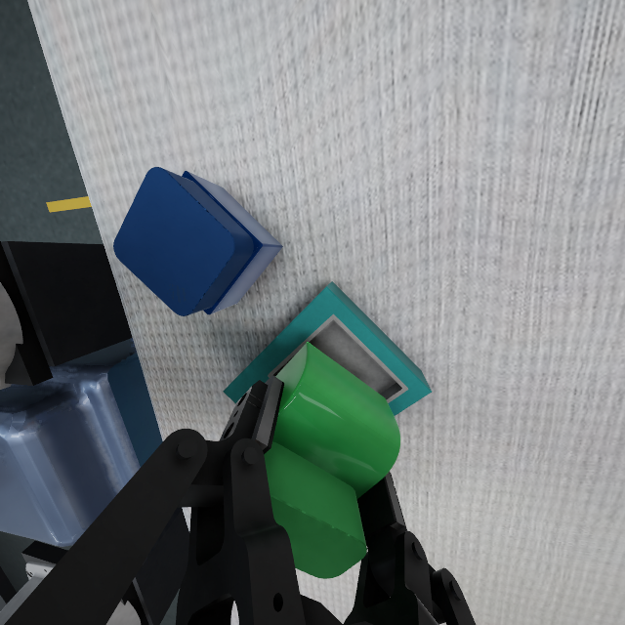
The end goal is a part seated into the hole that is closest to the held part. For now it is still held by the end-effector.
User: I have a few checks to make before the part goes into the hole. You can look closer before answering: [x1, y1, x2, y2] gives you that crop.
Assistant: [120, 220, 470, 570]
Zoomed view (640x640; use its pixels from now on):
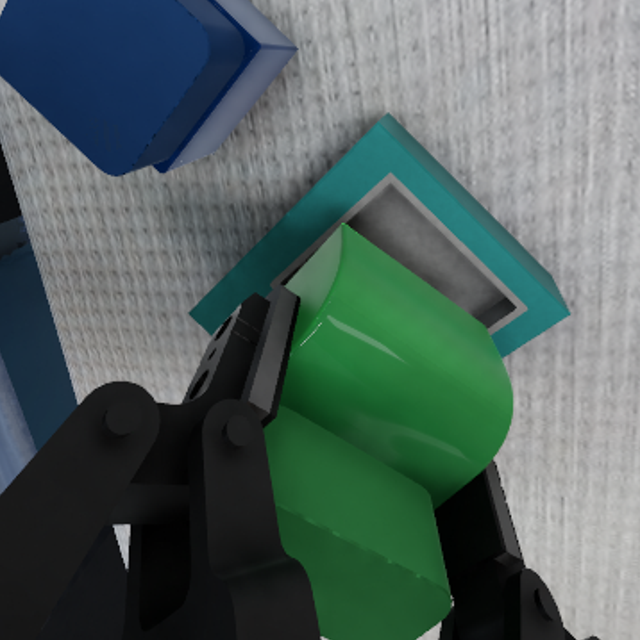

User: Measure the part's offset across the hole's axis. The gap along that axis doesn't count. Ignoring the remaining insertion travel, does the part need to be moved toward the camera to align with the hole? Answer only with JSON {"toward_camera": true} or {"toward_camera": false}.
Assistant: {"toward_camera": true}

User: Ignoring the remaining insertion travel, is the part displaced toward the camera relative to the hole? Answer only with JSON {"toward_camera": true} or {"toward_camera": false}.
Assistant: {"toward_camera": false}

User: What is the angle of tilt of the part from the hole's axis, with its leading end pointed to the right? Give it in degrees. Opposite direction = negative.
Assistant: -15

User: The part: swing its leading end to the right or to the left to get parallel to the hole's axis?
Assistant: right

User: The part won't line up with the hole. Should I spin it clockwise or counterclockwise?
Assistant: Spin it 4° clockwise.

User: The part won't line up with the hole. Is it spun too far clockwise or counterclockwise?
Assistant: It's spun 4° too far counterclockwise.

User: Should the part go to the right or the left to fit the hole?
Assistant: It should go to the right.

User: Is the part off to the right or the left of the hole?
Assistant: It's off to the left.
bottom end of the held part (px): (355, 341)
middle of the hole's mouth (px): (390, 296)
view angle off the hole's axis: 33°
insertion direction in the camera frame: [0.21, -0.25, 0.94]
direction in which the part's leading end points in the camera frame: [-0.04, -0.31, 0.95]
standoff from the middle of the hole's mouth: 2.20 cm
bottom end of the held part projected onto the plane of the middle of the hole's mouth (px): (366, 304)
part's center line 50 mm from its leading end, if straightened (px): (310, 487)
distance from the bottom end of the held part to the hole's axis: 1.02 cm
